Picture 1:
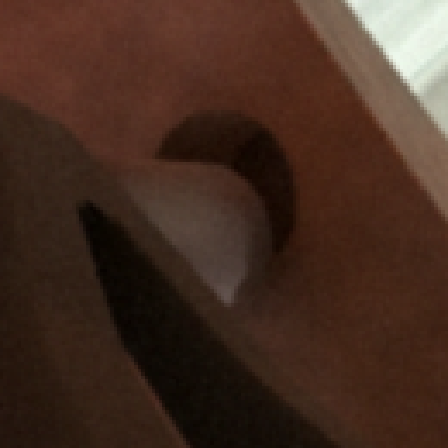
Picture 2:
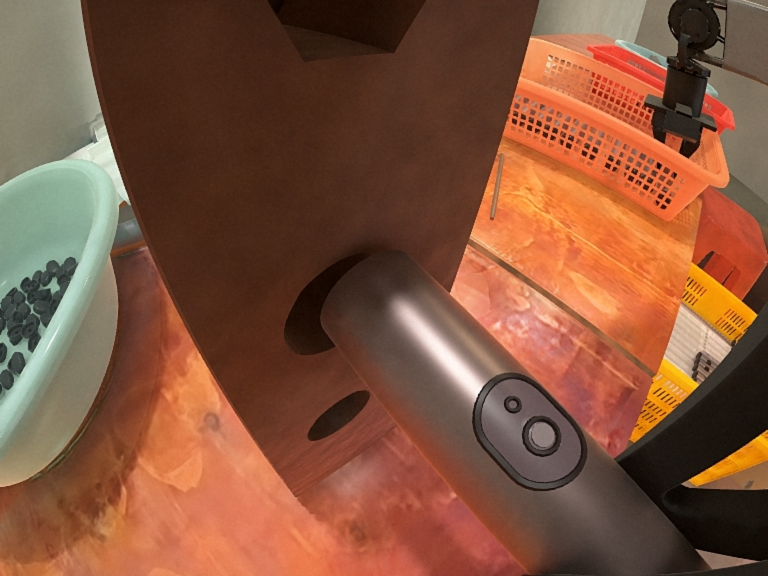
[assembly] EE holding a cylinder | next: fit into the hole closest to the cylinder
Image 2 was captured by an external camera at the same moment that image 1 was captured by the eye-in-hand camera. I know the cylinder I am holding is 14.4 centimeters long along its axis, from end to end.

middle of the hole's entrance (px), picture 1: (219, 192)
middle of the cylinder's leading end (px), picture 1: (206, 234)
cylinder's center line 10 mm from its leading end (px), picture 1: (182, 236)
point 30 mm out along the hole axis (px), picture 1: (133, 197)
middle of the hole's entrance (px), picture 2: (340, 307)
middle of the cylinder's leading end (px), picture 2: (369, 295)
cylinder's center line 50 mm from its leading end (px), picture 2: (550, 494)
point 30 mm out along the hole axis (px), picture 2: (439, 413)
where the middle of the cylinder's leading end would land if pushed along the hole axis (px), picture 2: (356, 283)
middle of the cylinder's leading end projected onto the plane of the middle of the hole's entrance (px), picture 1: (216, 232)
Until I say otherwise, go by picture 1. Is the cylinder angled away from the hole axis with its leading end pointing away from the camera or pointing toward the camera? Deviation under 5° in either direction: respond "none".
none
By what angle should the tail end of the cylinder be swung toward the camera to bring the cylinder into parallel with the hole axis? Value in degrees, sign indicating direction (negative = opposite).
-3
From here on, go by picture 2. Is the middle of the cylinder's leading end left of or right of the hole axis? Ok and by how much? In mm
right, 5.9 mm
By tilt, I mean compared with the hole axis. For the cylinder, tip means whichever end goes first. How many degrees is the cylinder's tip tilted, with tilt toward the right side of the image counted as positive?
3°
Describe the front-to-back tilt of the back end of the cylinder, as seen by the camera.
Leaning toward the camera
